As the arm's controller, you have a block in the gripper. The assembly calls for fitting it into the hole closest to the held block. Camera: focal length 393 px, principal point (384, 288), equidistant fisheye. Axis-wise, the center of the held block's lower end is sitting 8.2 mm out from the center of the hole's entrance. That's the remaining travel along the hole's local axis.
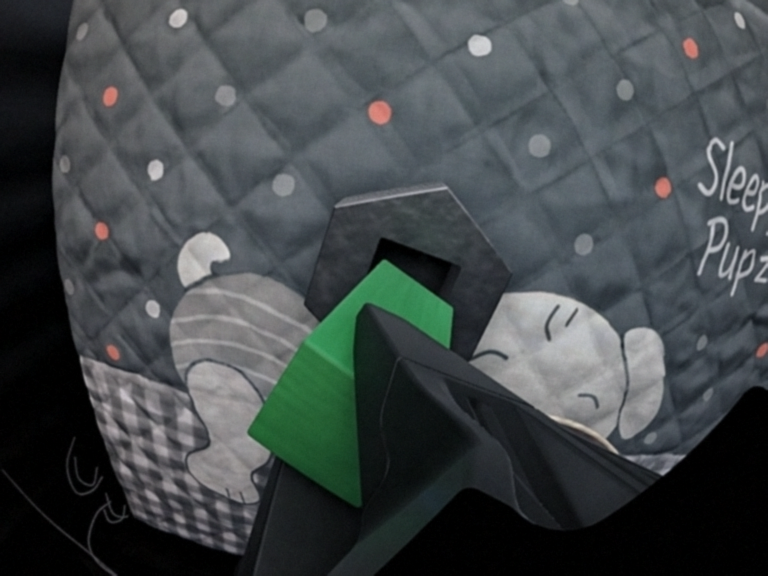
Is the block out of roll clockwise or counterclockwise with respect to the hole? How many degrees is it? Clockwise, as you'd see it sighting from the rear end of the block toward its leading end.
14 deg clockwise
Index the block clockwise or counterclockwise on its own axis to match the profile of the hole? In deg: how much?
14 deg counterclockwise
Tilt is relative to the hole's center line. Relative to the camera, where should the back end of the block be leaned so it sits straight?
Away from the camera
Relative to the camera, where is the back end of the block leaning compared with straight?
Toward the camera
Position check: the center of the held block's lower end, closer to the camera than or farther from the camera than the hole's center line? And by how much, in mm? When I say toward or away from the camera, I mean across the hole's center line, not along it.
6 mm farther
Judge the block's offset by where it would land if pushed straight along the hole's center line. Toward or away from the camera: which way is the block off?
Away from the camera
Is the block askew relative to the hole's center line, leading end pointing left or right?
Right
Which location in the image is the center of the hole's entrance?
(406, 289)
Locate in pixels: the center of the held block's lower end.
(395, 315)
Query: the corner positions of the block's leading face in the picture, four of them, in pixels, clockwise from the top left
(384, 257), (454, 308), (406, 367), (340, 321)
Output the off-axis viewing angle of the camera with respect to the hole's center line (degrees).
20
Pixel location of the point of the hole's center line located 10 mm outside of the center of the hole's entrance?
(406, 300)
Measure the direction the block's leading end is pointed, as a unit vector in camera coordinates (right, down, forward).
[0.20, -0.27, 0.94]
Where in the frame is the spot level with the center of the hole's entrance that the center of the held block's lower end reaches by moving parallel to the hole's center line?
(396, 305)
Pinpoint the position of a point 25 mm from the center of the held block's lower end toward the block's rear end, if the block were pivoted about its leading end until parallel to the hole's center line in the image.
(393, 351)
